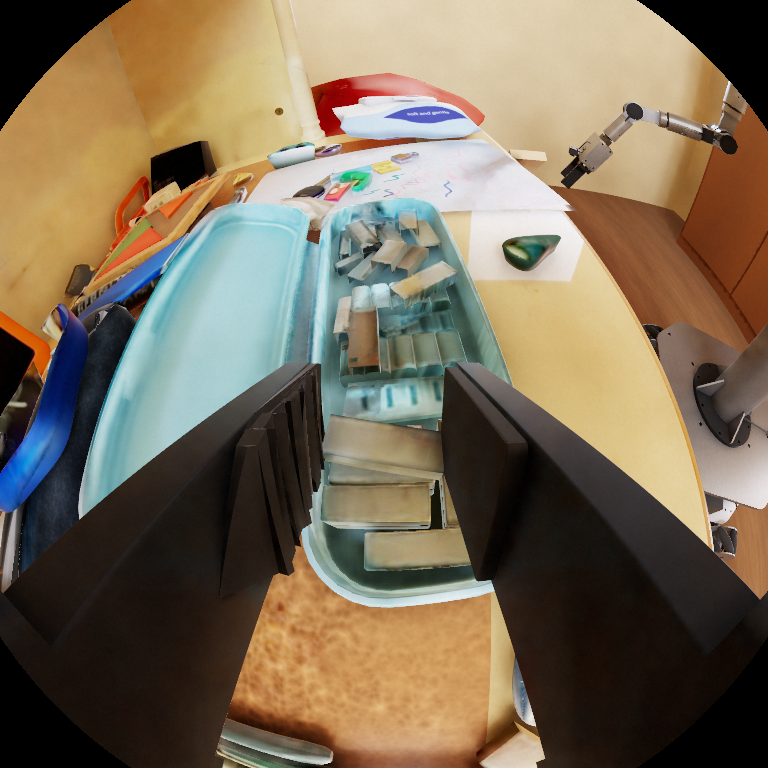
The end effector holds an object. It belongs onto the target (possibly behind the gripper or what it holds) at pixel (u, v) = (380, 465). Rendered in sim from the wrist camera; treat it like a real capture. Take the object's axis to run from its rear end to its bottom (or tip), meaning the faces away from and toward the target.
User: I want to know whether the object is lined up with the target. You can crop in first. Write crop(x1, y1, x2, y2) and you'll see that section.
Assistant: crop(280, 370, 500, 590)
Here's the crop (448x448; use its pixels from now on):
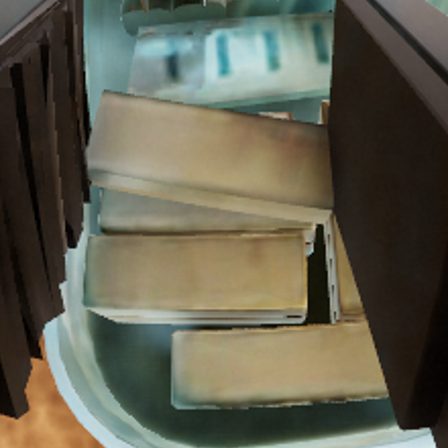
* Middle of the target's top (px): [204, 195]
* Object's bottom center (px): [212, 166]
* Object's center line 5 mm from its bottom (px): [212, 152]
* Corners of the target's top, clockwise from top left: [101, 160], [313, 155], [317, 229], [95, 232]
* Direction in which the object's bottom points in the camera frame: [0.00, 0.56, 0.83]
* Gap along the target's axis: 8 mm
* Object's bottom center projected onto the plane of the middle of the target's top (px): [218, 184]
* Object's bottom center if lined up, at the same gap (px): [197, 178]
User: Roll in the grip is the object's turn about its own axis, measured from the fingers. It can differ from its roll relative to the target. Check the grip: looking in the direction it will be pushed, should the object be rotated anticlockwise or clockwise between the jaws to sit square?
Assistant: It should be rotated anticlockwise between the jaws.
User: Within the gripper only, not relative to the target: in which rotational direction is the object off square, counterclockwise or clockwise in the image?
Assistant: Clockwise
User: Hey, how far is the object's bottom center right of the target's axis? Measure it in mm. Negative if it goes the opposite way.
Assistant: 3
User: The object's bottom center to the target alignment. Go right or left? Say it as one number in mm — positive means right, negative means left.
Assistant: -3
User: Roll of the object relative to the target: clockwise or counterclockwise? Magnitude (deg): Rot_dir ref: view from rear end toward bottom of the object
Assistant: Clockwise, 9 degrees
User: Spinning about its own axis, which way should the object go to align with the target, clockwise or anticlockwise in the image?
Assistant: It should go anticlockwise.
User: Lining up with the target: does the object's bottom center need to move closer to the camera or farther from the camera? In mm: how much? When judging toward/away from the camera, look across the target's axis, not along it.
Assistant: Closer, 1 mm
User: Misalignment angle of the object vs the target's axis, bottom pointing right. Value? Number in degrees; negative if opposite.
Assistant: -7
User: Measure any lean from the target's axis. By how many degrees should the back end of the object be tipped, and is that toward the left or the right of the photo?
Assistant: 7°, toward the left.
